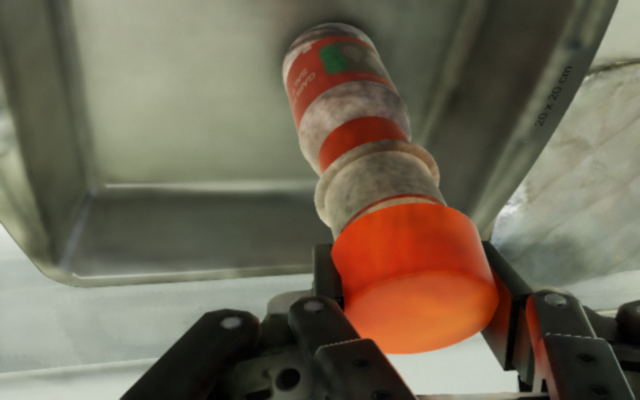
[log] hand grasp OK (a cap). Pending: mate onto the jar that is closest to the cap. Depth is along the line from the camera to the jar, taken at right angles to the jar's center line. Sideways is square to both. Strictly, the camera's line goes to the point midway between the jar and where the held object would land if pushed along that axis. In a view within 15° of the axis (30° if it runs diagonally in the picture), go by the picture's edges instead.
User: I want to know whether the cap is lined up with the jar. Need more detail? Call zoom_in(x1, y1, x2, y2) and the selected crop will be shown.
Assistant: zoom_in(260, 60, 530, 330)
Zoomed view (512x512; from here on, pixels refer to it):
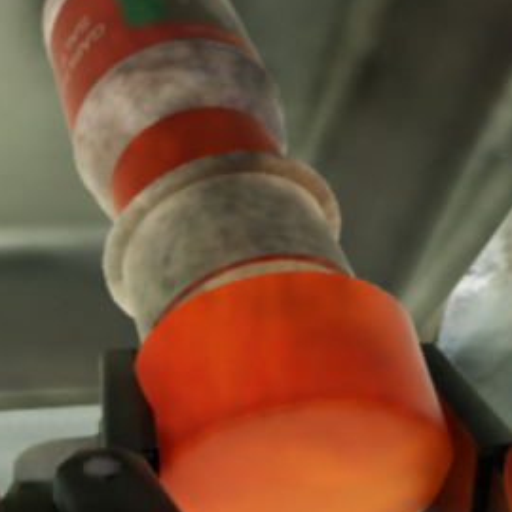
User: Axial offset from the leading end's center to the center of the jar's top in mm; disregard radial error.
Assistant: 13.0 mm
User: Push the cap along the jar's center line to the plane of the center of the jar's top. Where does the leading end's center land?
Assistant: (249, 303)
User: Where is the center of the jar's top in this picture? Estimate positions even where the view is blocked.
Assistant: (256, 337)
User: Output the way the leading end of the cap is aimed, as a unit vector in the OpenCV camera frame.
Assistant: [-0.06, -0.74, 0.67]
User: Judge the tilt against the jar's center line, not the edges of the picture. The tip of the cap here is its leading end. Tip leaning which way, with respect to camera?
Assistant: Toward the camera.
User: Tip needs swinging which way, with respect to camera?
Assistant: Away from the camera.
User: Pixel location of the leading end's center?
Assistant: (273, 362)
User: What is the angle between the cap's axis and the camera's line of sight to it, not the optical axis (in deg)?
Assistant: 54.7°
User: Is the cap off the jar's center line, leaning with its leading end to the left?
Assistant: no
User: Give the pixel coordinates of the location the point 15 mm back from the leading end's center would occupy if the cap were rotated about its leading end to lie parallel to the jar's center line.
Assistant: (304, 438)
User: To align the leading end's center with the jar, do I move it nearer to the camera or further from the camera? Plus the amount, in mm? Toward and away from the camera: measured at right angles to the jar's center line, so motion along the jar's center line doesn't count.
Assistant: further, 8.9 mm
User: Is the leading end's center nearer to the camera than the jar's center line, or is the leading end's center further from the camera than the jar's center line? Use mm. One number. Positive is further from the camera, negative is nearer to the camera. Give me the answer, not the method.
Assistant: -8.9
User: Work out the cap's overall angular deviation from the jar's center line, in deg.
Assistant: 8.9°
